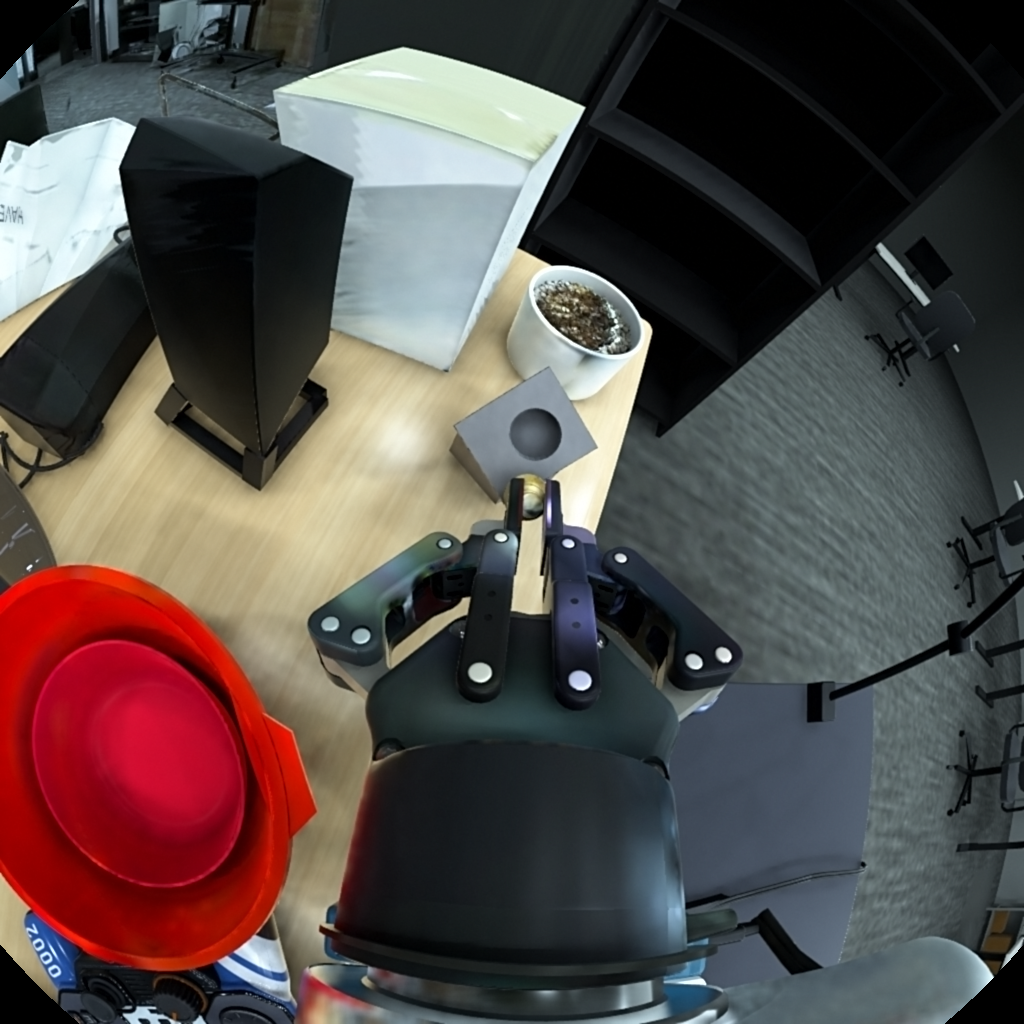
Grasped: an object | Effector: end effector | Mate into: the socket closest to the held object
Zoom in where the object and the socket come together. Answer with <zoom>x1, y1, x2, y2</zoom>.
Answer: <zoom>410, 370, 710, 670</zoom>
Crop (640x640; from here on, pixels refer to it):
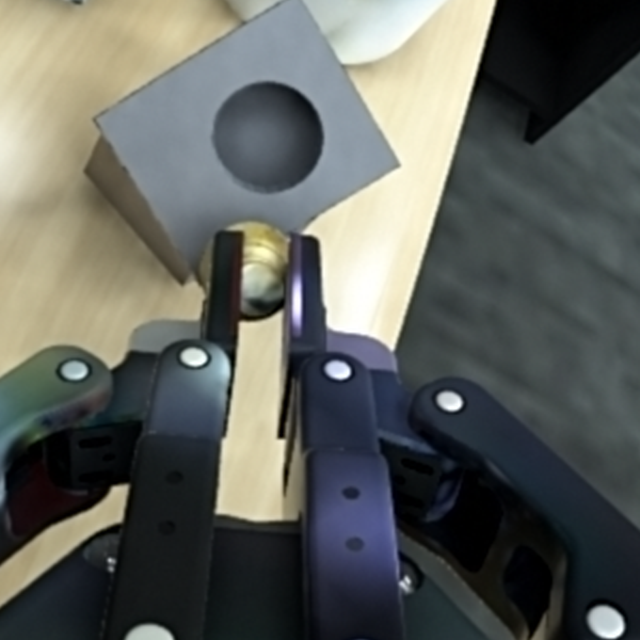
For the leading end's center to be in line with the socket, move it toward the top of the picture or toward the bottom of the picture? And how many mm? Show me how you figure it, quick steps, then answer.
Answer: Leading end at (249, 271), socket at (267, 137)
Gap along the axis ≈ 2.3 mm
Pushed straight in, it lands at (249, 269)
Its miss has a component of 132.1 px toward the bottom of the picture
Scale that way ≈ 4.71 px/mm
Offset = 132.1 / 4.71 = 28.0 mm
Answer: 28.0 mm up
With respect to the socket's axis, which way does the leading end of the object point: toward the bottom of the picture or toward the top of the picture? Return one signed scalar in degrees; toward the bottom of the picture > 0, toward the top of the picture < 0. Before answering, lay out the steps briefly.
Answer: Leading end at (249, 271)
20 mm back along its center line: (253, 283)
If it were straight, that would be at (251, 293)
The difference has a component of 9.7 px toward the top of the picture
At about 5.12 px/mm, that's 9.7 / 5.12 = 1.9 mm
Its tail end leans asin(1.9 / 20) = 5° that way, so its leading end points toward the bottom of the picture
Answer: 5
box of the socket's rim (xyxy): [211, 81, 323, 193]
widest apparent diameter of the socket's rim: 113 px
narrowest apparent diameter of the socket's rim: 111 px
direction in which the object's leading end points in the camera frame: [-0.01, -0.14, 0.99]
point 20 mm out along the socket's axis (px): (271, 145)
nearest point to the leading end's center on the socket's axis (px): (268, 138)
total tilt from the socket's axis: 6°
